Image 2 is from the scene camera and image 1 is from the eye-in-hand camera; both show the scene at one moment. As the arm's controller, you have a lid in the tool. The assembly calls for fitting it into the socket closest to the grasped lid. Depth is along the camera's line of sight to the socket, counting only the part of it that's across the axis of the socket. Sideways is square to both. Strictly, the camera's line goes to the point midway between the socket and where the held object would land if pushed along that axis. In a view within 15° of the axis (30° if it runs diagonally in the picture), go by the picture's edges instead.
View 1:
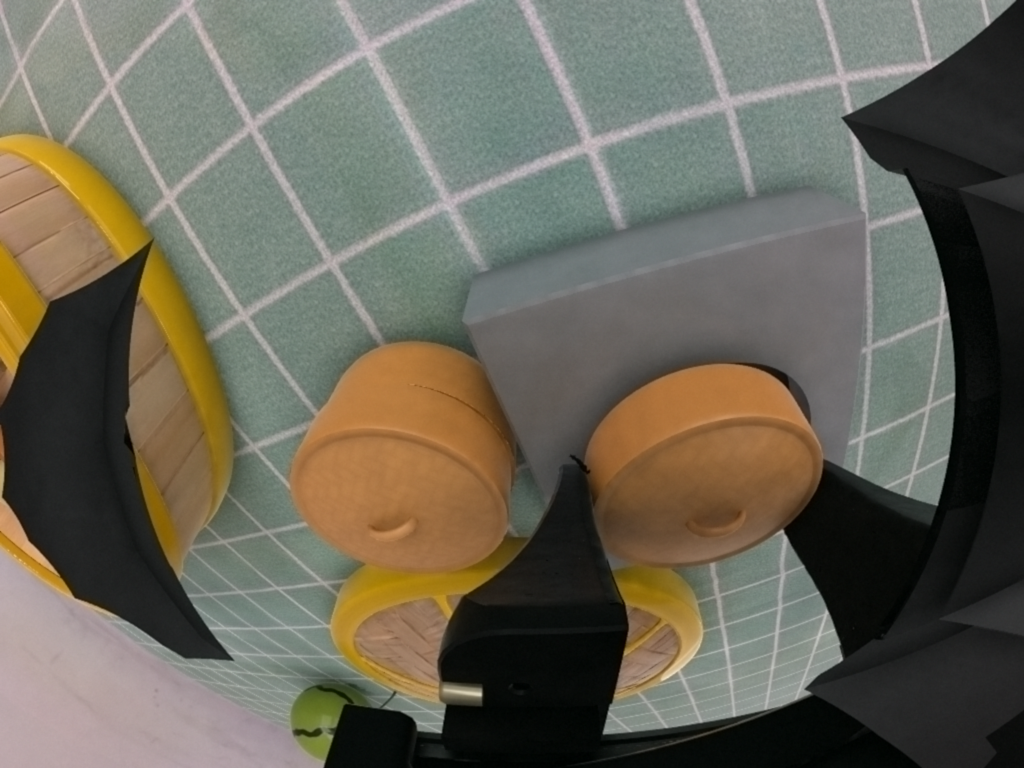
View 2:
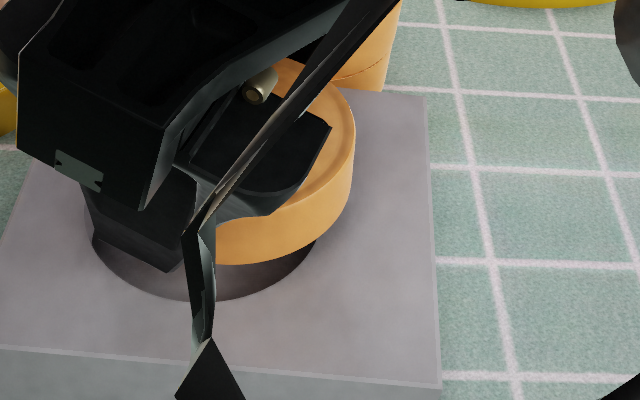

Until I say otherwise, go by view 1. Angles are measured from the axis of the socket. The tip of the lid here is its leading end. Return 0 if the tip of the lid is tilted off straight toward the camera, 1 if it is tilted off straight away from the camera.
0
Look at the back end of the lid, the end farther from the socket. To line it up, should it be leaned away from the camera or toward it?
Toward it
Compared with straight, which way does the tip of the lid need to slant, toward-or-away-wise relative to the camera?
Away from the camera
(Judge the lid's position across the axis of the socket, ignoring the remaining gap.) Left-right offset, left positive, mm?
6 mm
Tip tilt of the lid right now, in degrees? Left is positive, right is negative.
-2°
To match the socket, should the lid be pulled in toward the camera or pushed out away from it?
Pushed out
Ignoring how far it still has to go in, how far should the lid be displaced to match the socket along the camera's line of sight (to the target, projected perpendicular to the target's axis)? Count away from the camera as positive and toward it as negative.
+9 mm
